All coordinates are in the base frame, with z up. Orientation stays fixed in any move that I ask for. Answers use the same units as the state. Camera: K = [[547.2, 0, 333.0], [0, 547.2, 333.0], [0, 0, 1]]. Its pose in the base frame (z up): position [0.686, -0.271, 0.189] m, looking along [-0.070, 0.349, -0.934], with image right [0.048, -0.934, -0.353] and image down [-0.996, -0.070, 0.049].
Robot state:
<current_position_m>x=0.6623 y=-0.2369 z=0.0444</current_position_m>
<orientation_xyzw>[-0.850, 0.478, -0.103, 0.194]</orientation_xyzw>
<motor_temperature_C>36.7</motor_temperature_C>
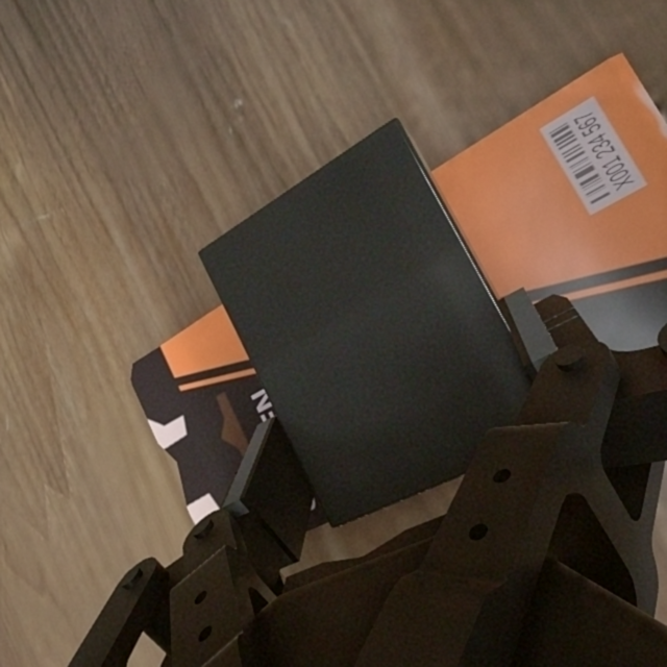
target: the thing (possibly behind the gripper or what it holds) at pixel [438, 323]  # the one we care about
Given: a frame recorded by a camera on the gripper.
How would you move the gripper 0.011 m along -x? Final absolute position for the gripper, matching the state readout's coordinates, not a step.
x=0.6513 y=-0.2369 z=0.0444
